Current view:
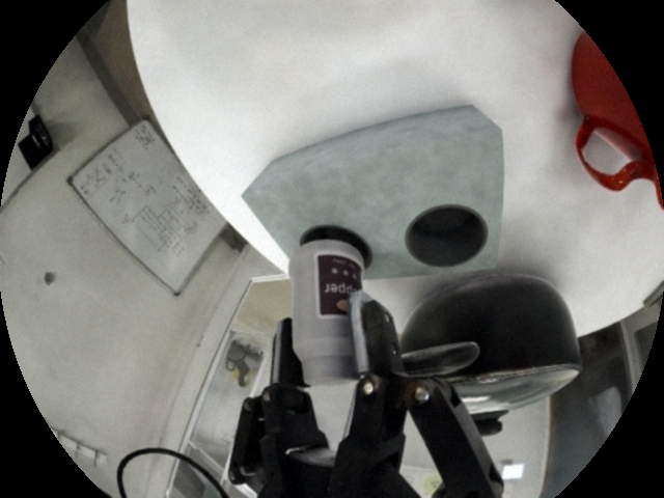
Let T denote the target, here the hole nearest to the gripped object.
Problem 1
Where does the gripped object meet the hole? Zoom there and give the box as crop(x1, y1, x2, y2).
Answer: crop(220, 180, 470, 430)
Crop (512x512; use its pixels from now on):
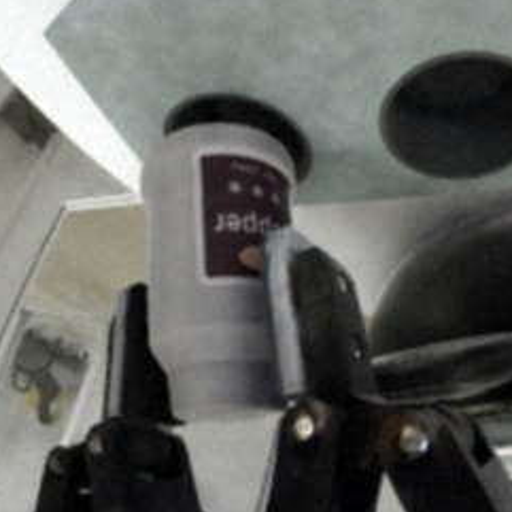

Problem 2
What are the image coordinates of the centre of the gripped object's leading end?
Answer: [217, 173]

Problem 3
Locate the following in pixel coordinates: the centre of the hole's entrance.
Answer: [236, 150]

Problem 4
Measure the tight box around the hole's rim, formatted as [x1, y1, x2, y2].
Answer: [169, 98, 306, 193]

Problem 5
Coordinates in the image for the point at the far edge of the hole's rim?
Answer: [223, 188]

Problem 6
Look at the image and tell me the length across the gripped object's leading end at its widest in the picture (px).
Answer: 152 px

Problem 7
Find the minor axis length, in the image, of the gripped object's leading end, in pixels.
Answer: 94 px

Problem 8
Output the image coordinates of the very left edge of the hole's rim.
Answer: [168, 129]

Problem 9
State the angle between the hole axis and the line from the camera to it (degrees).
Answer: 51.3 degrees

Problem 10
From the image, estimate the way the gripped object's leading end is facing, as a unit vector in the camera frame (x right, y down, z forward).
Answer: [-0.04, -0.75, 0.66]

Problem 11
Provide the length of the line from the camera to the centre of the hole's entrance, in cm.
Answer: 15.5 cm

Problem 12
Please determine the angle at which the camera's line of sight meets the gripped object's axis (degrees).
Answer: 52.8 degrees

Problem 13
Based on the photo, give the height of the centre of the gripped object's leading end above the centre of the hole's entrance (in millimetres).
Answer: 15.9 mm

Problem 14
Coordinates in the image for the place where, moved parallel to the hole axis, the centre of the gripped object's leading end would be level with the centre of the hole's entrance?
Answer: [229, 134]

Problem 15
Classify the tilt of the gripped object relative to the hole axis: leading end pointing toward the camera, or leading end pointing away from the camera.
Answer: away

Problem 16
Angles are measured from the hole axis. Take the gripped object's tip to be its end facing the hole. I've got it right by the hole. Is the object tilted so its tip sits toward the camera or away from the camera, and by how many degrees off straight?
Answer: Tip away from the camera, 3.3°

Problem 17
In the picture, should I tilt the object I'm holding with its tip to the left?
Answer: No

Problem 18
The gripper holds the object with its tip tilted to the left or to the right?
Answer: The tip is tilted to the left.

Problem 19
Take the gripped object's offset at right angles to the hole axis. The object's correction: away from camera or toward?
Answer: Away from the camera.

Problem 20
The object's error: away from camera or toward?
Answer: Toward the camera.

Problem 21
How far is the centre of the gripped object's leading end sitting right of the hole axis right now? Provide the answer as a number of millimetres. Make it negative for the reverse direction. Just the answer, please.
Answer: -3.5

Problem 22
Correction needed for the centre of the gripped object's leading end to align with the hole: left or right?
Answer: right
